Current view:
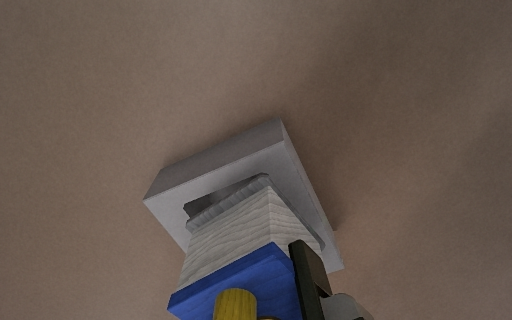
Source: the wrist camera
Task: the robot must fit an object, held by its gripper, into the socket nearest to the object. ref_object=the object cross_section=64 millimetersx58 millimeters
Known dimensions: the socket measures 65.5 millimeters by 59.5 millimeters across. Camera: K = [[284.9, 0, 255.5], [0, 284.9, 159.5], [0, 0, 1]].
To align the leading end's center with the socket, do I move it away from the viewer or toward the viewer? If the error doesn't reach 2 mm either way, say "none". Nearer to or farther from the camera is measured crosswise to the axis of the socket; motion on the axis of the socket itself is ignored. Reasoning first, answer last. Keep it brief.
Leading end at (256, 233), socket at (246, 225)
Gap along the axis ≈ 16.2 mm
Pushed straight in, it lands at (256, 215)
Its miss has a component of 10.8 px toward the viewer
Scale that way ≈ 1.19 px/mm
Offset = 10.8 / 1.19 = 9.1 mm
Final answer: away
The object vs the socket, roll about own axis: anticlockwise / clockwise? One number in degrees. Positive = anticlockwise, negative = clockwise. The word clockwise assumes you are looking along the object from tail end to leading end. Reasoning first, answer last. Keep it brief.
Across its leading end, its midline runs from (219, 253) to (298, 210)
Matched to the socket, that would run from (214, 248) to (302, 216)
So it's rolled about 11° anticlockwise
Final answer: 11
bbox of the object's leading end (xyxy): [183, 171, 326, 281]
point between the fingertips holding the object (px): (252, 269)
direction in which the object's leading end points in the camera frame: [0.01, -0.48, 0.87]
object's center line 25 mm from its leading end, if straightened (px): (256, 267)
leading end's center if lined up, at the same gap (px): (245, 244)
